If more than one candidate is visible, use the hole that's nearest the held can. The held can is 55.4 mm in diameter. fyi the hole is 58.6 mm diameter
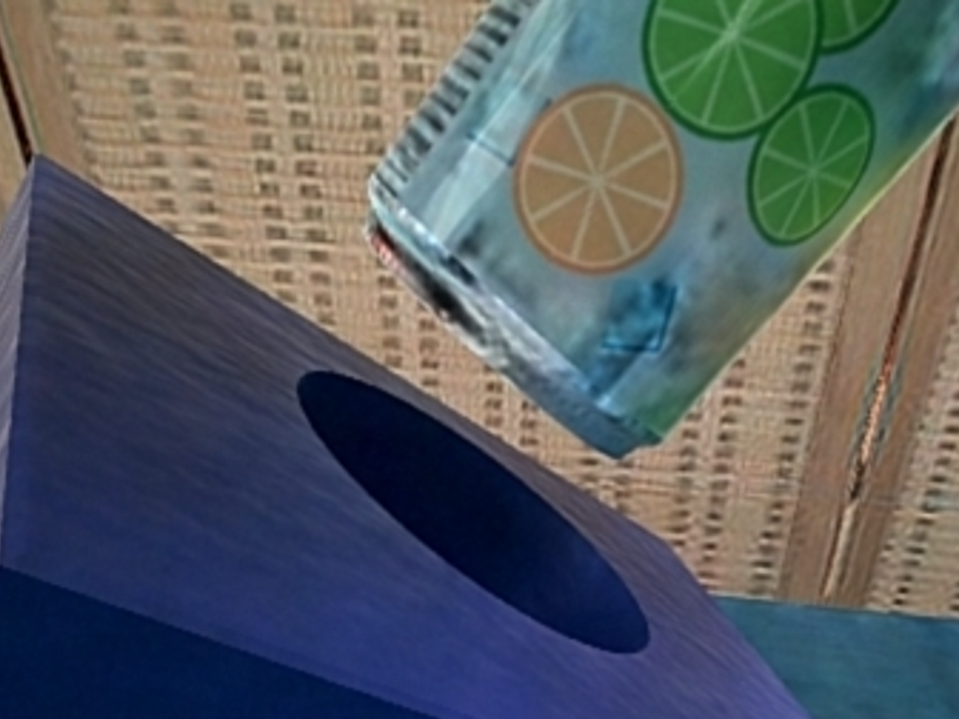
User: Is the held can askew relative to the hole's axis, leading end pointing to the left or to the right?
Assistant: left

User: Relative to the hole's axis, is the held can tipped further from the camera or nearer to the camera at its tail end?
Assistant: further

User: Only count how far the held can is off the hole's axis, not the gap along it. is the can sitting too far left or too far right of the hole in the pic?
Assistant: too far left

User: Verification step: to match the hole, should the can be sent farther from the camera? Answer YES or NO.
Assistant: NO

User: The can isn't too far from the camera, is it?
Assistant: Yes, it is.
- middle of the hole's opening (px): (486, 508)
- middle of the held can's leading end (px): (497, 349)
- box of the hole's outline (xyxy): [297, 371, 649, 654]
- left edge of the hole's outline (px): (308, 372)
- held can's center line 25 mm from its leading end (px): (608, 208)
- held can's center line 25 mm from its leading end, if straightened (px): (601, 201)
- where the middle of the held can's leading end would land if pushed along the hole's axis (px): (440, 431)
